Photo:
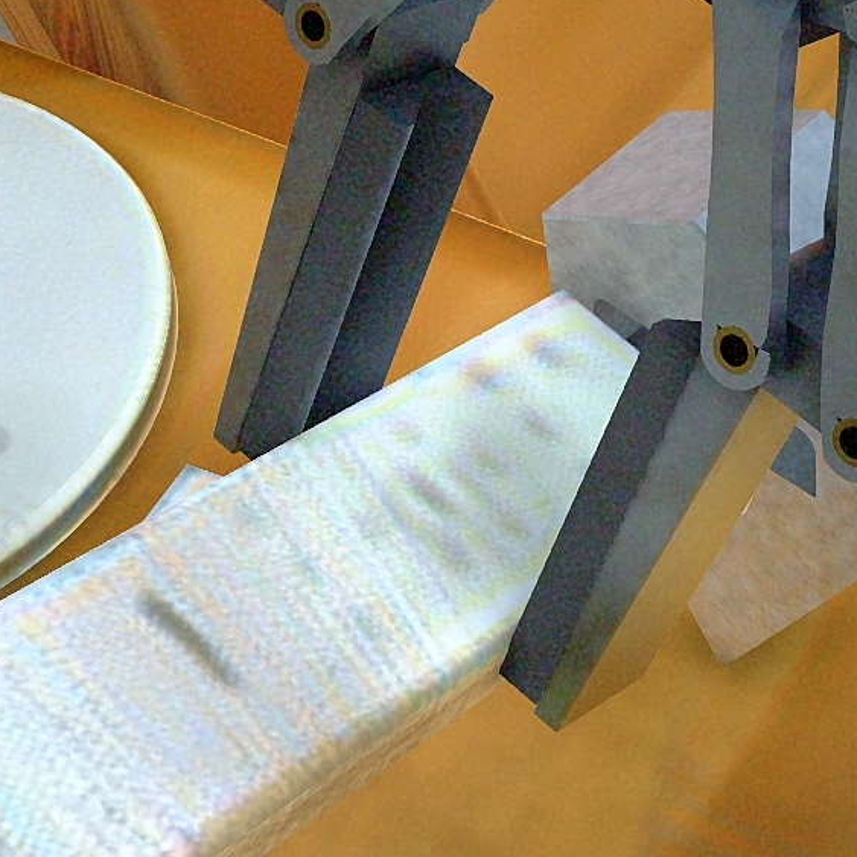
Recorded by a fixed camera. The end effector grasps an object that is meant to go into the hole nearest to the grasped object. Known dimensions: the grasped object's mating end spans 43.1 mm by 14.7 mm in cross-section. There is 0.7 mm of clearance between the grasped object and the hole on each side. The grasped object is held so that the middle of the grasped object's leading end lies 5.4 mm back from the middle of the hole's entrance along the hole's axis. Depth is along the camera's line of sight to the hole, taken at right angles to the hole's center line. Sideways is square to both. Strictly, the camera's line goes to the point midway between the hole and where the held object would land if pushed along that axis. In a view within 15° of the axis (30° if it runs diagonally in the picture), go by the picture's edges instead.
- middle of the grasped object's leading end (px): (655, 396)
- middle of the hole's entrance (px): (702, 394)
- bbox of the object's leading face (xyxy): [547, 290, 765, 511]
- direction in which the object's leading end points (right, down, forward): [0.63, -0.38, 0.67]
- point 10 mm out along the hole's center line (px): (659, 433)
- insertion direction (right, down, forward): [0.68, -0.59, 0.44]
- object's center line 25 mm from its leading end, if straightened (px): (543, 495)
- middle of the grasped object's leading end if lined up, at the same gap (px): (679, 415)
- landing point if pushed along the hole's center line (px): (678, 375)
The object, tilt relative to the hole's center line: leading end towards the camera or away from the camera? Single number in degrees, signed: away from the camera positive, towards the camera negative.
17
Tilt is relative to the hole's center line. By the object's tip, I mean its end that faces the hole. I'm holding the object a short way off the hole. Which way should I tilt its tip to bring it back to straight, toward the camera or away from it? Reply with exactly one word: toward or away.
toward
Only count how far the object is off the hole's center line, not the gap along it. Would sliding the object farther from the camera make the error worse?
Yes
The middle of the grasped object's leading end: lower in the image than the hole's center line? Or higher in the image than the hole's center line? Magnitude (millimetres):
4.6 mm higher
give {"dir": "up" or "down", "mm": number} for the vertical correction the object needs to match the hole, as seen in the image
{"dir": "down", "mm": 4.6}
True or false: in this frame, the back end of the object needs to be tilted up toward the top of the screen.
False
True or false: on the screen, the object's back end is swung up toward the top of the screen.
True
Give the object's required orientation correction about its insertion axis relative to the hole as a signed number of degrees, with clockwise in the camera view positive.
-10°
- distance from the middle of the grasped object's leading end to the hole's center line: 4.9 mm
